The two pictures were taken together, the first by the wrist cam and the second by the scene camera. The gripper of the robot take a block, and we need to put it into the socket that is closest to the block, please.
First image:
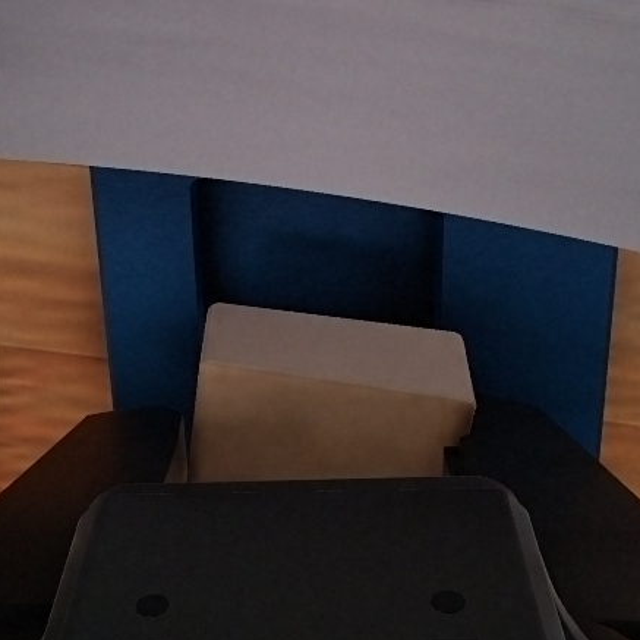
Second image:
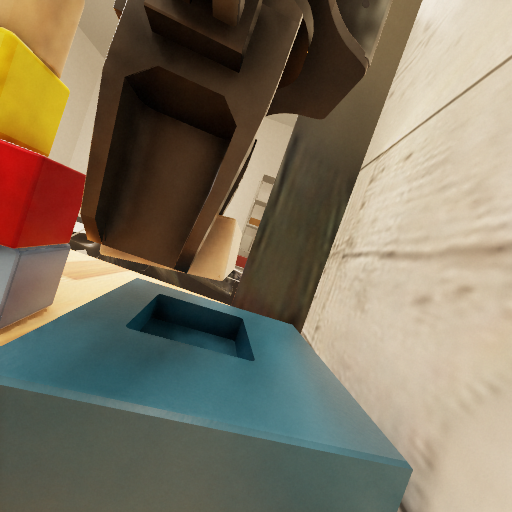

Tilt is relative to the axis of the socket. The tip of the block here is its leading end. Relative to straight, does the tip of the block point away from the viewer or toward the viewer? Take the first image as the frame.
toward

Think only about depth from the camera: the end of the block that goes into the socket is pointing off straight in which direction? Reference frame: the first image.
Toward the camera

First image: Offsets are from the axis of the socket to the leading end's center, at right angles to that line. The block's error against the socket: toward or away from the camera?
Away

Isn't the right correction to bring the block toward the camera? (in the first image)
Yes

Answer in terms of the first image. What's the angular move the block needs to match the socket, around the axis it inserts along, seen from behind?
9 degrees counterclockwise

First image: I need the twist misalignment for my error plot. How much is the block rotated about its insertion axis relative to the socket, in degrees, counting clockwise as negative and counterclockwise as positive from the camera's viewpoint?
-9°
